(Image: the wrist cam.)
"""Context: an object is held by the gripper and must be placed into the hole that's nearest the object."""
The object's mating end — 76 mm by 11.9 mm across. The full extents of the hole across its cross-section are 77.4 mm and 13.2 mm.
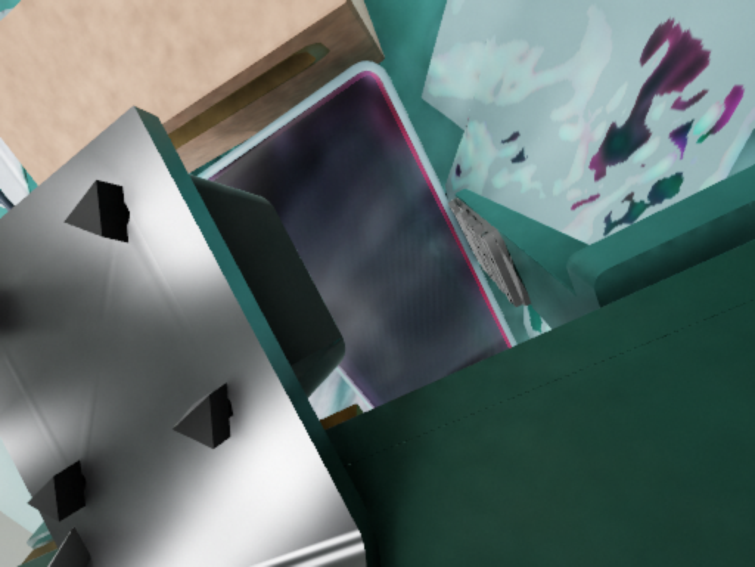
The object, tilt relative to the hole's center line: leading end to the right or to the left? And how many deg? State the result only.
Left, 8°
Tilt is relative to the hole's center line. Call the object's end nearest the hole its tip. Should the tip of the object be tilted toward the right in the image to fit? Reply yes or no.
yes
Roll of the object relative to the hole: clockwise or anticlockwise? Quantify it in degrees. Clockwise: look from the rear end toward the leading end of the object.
Clockwise, 10°
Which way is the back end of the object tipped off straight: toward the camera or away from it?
The back end is tipped away from the camera.
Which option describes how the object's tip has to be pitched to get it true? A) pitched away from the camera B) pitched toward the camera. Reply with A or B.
A
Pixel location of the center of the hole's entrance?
(206, 121)
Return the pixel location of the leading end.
(273, 123)
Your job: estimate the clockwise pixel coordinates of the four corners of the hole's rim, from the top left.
(106, 175), (302, 49), (319, 60), (139, 171)
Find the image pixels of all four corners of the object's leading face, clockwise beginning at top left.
(185, 183), (366, 54), (365, 60), (198, 179)
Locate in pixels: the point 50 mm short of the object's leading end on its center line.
(356, 249)
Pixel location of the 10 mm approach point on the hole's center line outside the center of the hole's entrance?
(224, 152)
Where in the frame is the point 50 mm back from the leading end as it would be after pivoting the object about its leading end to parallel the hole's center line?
(342, 260)
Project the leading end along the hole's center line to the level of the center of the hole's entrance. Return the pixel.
(259, 96)
